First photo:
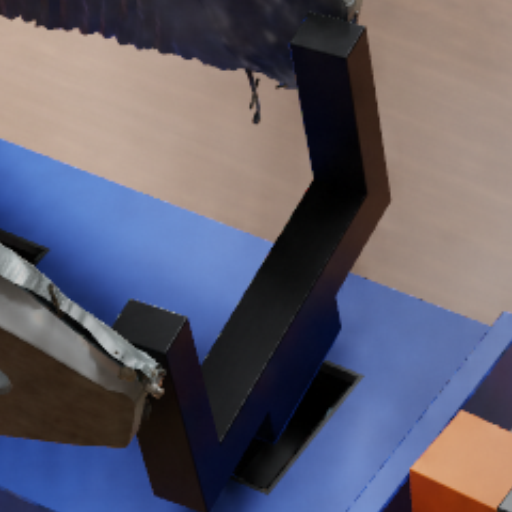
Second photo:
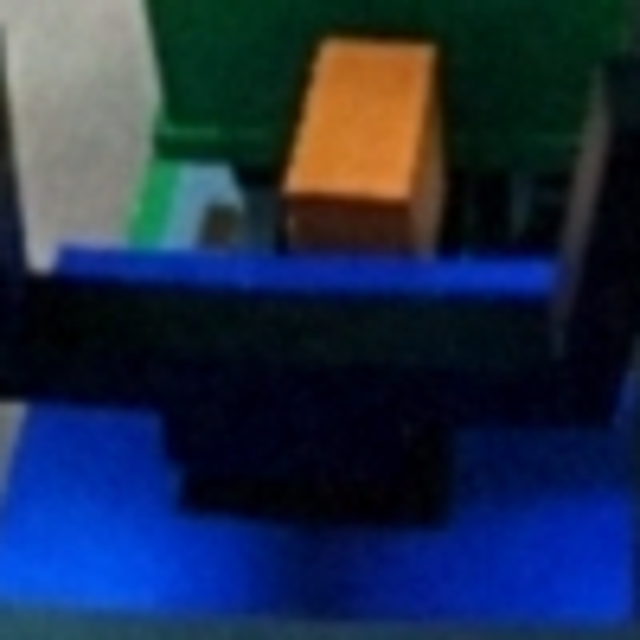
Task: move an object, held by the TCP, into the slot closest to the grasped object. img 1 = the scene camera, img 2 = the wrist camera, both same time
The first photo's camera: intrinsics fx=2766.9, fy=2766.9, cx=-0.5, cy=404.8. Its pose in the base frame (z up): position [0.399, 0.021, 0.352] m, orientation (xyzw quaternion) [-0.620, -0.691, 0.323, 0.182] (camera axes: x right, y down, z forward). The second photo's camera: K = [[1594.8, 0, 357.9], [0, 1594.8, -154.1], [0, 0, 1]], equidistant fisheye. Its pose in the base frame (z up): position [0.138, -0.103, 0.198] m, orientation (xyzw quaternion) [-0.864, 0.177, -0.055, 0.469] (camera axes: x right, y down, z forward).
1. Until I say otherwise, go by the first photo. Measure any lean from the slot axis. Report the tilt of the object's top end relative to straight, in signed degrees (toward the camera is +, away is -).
+6.5°
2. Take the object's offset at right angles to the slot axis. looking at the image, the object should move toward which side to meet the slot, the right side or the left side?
the left side
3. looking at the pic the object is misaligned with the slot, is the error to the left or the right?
to the right
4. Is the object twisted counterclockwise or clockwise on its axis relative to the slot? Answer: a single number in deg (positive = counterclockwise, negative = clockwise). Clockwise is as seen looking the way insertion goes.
5.4
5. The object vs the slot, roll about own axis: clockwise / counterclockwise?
counterclockwise
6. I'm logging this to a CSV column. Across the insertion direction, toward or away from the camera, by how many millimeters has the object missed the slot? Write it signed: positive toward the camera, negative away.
-2
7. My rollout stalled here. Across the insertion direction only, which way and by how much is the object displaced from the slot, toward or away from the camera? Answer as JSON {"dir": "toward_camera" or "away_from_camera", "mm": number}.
{"dir": "away_from_camera", "mm": 2}
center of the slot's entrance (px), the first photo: (278, 418)
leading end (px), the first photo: (284, 384)
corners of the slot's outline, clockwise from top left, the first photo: (291, 353), (353, 378), (265, 486), (202, 459)
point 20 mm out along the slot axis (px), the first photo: (266, 313)
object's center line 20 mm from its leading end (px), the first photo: (264, 292)
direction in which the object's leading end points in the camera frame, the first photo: [0.20, 0.58, 0.79]
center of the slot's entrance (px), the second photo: (317, 468)
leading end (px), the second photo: (282, 446)
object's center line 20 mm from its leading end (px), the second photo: (288, 298)
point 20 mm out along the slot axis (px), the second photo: (294, 329)
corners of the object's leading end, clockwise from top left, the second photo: (173, 406), (394, 417), (395, 485), (166, 474)
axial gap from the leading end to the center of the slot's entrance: 4 mm
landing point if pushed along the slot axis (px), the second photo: (287, 471)
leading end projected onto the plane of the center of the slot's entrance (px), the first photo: (286, 404)
